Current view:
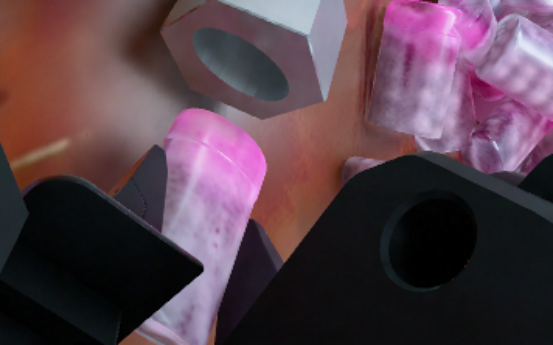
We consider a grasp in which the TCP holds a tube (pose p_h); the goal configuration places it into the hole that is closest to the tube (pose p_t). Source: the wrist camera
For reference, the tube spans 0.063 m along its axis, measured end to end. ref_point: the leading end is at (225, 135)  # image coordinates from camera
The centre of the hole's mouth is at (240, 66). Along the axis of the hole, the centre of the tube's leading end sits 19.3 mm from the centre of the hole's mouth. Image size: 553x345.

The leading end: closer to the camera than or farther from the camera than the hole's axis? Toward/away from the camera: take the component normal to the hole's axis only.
farther
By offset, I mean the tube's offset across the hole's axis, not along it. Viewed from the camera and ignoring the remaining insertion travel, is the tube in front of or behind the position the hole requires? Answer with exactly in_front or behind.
behind
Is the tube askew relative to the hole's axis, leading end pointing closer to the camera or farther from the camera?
farther
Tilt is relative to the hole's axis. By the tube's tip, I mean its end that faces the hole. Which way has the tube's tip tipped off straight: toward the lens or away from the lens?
Away from the lens, by 3.7°.
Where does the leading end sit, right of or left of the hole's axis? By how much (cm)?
right, 0.5 cm
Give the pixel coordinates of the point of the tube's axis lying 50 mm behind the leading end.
(166, 278)
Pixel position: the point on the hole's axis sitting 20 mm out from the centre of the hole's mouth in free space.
(220, 111)
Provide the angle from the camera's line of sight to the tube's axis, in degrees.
57.7°
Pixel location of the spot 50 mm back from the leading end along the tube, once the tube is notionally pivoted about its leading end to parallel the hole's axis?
(165, 281)
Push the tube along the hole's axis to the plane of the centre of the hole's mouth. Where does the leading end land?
(243, 92)
